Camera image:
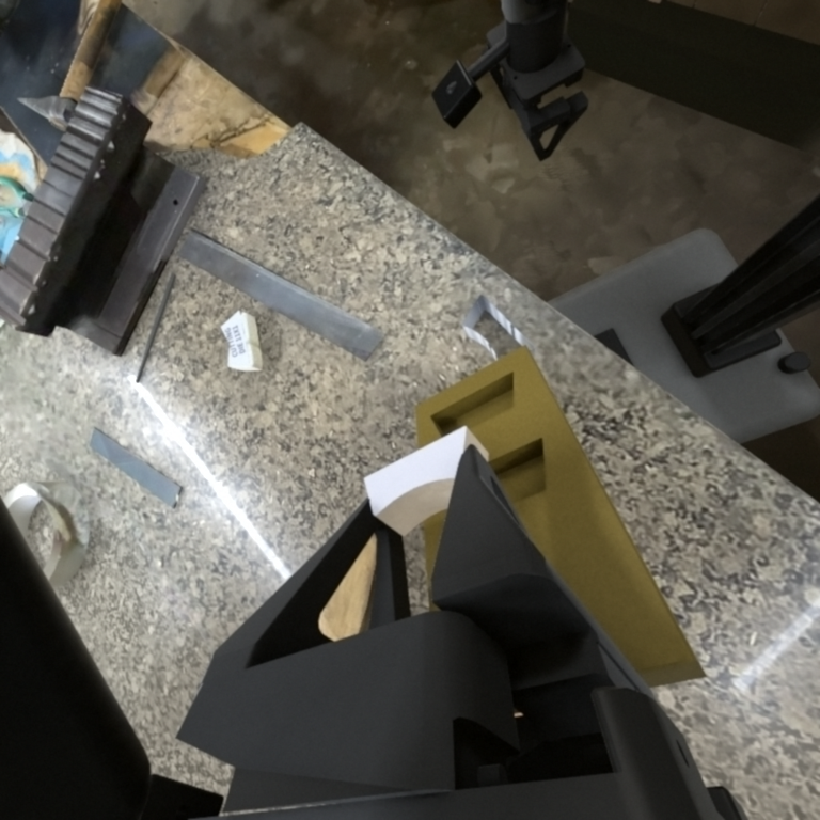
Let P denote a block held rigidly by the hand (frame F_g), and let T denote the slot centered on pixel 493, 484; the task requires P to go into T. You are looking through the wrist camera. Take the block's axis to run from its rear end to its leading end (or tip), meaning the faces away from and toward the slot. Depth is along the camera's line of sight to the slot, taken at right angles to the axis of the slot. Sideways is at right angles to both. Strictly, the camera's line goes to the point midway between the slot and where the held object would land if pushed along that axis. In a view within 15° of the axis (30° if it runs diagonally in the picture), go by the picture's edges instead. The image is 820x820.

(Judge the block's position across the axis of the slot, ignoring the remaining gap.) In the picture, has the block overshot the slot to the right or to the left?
It has overshot to the left.
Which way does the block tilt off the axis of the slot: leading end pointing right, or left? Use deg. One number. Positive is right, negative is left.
0.6
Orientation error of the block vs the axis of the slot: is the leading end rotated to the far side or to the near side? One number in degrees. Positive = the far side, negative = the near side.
0.3
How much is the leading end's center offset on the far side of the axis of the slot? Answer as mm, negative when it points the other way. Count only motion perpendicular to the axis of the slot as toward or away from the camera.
-1
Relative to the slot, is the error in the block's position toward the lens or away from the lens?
Toward the lens
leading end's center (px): [439, 497]
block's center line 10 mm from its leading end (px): [425, 484]
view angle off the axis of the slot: 40.8°
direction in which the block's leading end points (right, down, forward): [0.58, 0.61, 0.54]
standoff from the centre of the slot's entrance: 18 mm
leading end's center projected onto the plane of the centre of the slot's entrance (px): [462, 518]
